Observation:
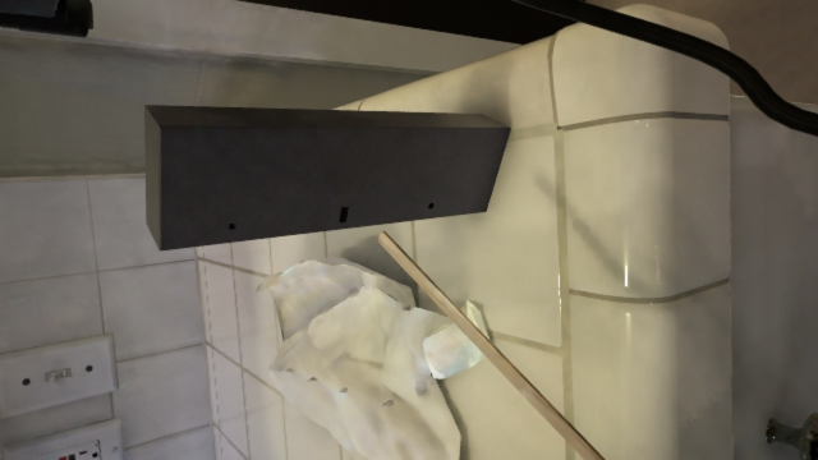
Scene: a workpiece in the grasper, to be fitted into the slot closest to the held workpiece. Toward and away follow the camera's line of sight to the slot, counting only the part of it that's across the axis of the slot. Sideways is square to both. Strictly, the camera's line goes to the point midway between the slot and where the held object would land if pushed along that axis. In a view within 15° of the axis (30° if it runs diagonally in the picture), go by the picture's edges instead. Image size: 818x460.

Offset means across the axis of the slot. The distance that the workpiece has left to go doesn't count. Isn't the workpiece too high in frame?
Yes
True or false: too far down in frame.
False
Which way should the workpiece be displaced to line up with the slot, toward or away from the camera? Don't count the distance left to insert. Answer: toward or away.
away
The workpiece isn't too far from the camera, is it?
No, it isn't.
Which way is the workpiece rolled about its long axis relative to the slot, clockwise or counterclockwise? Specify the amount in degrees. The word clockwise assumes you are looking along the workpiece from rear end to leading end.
Unclear from this view: probably between 19.0 degrees clockwise and 10.0 degrees counterclockwise. A closer look or another angle would help.
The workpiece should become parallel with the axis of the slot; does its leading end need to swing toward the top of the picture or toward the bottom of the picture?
Down
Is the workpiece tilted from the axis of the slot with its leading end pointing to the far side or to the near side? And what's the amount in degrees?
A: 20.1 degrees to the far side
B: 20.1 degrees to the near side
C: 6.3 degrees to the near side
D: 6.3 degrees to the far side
B
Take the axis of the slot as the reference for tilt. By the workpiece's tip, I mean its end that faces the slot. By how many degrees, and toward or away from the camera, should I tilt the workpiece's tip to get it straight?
20.1 degrees, away from the camera.
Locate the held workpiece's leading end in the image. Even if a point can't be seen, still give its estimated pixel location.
[380, 235]
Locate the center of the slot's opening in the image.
[343, 214]
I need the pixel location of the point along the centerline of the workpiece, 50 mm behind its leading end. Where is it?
[479, 337]
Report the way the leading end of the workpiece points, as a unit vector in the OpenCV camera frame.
[-0.65, -0.65, 0.40]
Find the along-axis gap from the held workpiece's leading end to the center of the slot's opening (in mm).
26.3 mm
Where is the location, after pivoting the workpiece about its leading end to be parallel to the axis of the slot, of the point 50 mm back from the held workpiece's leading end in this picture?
[469, 317]
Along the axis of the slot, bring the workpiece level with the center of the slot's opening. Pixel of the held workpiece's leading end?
[345, 203]
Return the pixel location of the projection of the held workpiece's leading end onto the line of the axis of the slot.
[378, 247]
